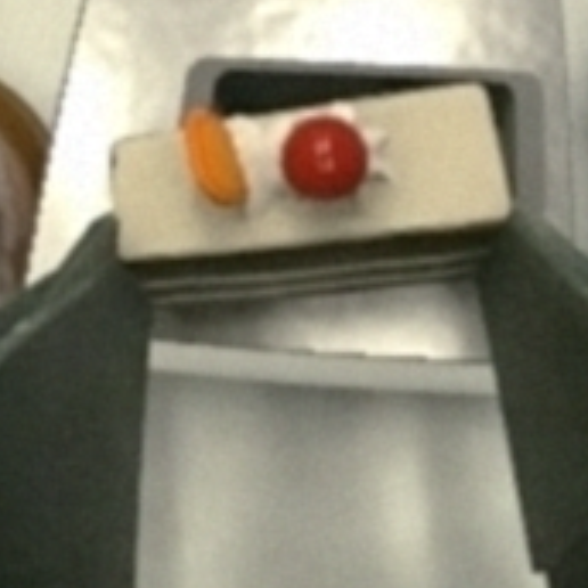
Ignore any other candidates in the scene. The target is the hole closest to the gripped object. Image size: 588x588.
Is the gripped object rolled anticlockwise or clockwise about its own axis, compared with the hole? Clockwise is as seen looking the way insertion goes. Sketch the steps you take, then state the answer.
Across its lower end, its midline runs from [148, 256] to [462, 219]
Matched to the hole, that would run from [149, 225] to [465, 249]
So it's rolled about 12° anticlockwise
=> anticlockwise
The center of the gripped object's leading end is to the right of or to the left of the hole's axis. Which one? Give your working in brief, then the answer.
Lower end at [306, 238], hole at [363, 133]
Gap along the axis ≈ 6.1 mm
Pushed straight in, it lands at [307, 246]
Its miss has a component of 50.7 px to the left
Scale that way ≈ 4.68 px/mm
Offset = 50.7 / 4.68 = 10.8 mm
=> left
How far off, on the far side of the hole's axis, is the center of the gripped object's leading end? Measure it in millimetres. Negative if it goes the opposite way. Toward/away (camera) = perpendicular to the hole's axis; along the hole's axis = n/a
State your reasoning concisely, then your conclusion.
Lower end at [306, 238], hole at [363, 133]
Gap along the axis ≈ 6.1 mm
Pushed straight in, it lands at [307, 246]
Its miss has a component of 115.7 px nearer to the camera
Scale that way ≈ 4.4 px/mm
Offset = 115.7 / 4.4 = 26.3 mm
=> -26.3
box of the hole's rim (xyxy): [198, 61, 518, 209]
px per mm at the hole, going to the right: 4.5
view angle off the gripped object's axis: 18°
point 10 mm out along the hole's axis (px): [365, 114]
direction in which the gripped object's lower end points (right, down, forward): [-0.05, 0.41, 0.91]
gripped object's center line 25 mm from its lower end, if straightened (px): [304, 197]
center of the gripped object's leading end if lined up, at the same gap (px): [364, 122]
